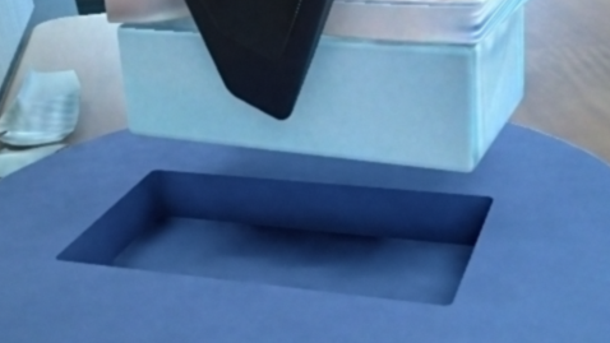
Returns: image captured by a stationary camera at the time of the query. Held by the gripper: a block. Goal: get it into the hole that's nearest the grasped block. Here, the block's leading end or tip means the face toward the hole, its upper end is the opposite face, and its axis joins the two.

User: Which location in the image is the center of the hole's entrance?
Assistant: (279, 227)

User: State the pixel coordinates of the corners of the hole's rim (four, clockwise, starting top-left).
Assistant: (52, 259), (153, 169), (494, 196), (451, 306)

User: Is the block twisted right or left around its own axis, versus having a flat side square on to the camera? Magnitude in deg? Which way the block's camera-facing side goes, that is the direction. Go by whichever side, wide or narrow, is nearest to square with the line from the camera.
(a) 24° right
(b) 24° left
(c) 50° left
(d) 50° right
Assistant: b

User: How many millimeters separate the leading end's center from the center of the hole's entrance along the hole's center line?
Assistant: 14.1 mm

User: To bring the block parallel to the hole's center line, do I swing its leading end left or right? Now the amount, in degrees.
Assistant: 0°

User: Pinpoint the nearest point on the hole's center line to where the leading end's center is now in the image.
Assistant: (273, 155)

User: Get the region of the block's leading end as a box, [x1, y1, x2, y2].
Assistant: [127, 74, 524, 175]

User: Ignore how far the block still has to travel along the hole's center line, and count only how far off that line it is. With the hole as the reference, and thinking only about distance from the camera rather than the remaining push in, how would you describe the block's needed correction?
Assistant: Closer to the camera

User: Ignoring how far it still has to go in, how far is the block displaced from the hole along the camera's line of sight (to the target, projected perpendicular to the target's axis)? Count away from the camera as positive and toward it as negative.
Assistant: +16.8 mm

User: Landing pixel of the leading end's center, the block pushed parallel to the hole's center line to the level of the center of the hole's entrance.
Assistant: (331, 185)
